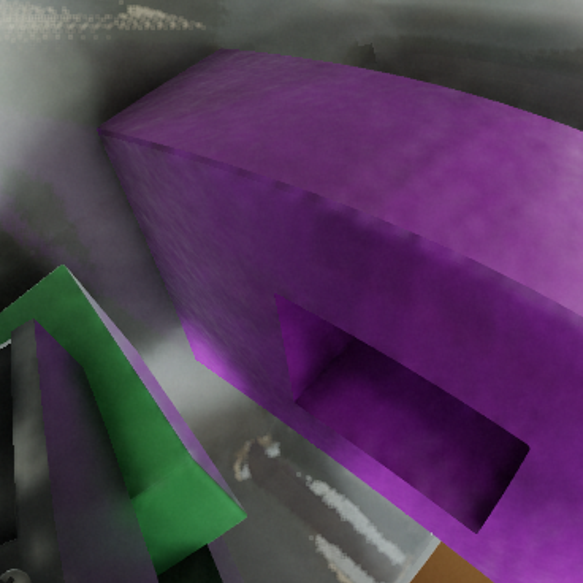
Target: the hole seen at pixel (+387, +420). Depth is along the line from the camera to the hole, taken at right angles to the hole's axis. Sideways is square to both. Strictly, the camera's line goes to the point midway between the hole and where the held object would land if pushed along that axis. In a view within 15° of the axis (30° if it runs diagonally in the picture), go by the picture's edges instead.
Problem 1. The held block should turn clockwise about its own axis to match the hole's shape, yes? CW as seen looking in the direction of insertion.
No

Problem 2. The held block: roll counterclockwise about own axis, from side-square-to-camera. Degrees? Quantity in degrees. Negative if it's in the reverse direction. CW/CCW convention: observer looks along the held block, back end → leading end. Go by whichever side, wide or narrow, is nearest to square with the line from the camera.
+36

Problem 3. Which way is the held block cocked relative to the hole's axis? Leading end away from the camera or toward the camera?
Toward

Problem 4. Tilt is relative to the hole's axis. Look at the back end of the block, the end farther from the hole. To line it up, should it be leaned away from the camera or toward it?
Toward it

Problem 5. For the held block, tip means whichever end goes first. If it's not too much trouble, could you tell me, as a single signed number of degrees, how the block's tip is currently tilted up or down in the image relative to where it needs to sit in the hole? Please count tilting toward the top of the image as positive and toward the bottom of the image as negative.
-8°

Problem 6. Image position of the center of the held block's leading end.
x=155, y=387

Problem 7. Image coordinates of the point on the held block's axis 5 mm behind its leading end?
x=127, y=408

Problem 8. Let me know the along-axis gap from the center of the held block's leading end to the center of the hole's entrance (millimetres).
22 mm

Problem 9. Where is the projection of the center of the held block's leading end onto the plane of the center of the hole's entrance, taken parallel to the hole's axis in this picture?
x=261, y=289

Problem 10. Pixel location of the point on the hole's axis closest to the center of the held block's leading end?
x=290, y=530
